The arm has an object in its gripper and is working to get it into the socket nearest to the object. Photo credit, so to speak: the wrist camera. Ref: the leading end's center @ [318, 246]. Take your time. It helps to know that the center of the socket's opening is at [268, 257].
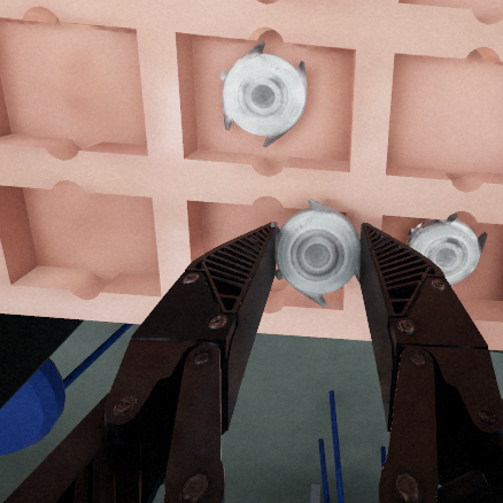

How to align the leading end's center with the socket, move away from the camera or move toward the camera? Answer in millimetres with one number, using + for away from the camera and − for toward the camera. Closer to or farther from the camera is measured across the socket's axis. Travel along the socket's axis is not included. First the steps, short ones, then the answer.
Leading end at [318, 246], socket at [268, 257]
Gap along the axis ≈ 8.0 mm
Pushed straight in, it lands at [319, 236]
Its miss has a component of 29.1 px toward the camera
Scale that way ≈ 1.64 px/mm
Offset = 29.1 / 1.64 = 17.7 mm
Answer: +17.7

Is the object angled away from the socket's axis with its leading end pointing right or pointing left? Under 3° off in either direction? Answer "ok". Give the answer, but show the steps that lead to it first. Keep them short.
Leading end at [318, 246]
10 mm back along its center line: [317, 255]
If it were straight, that would be at [317, 259]
The difference has a component of 0.7 px left
At about 2.11 px/mm, that's 0.7 / 2.11 = 0.3 mm
Its rear end leans asin(0.3 / 10) = 2° that way, so its leading end points right
Answer: ok

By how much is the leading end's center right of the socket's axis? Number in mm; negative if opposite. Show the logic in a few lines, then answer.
Leading end at [318, 246], socket at [268, 257]
Gap along the axis ≈ 8.0 mm
Pushed straight in, it lands at [319, 236]
Its miss has a component of 45.3 px right
Scale that way ≈ 1.87 px/mm
Offset = 45.3 / 1.87 = 24.2 mm
Answer: +24.2

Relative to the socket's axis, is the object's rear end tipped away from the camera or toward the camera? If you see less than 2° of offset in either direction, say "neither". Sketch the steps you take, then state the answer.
Leading end at [318, 246]
10 mm back along its center line: [317, 255]
If it were straight, that would be at [317, 259]
The difference has a component of 3.3 px toward the camera
At about 1.86 px/mm, that's 3.3 / 1.86 = 1.8 mm
Its rear end leans asin(1.8 / 10) = 10° that way, so its leading end points away from the camera
Answer: Toward
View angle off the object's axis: 24°
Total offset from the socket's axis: 30.0 mm
